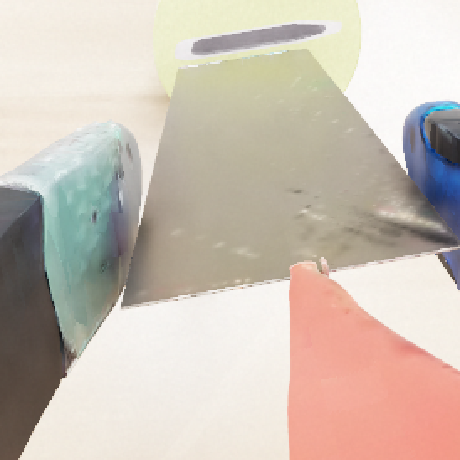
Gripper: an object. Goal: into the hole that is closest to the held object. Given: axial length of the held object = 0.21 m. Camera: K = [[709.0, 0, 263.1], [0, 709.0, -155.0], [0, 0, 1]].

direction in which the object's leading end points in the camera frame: [-0.10, 0.12, 0.99]
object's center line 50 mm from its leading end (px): (255, 90)
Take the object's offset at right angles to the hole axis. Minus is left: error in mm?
-7.5 mm
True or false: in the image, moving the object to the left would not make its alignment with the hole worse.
False
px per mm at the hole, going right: 2.8
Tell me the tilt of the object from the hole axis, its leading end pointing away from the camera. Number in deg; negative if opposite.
8
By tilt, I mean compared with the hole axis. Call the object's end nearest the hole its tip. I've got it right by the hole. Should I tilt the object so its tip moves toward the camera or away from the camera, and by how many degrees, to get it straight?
Tip toward the camera, 8°
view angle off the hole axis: 17°
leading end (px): (242, 58)
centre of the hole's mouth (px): (259, 37)
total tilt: 8°
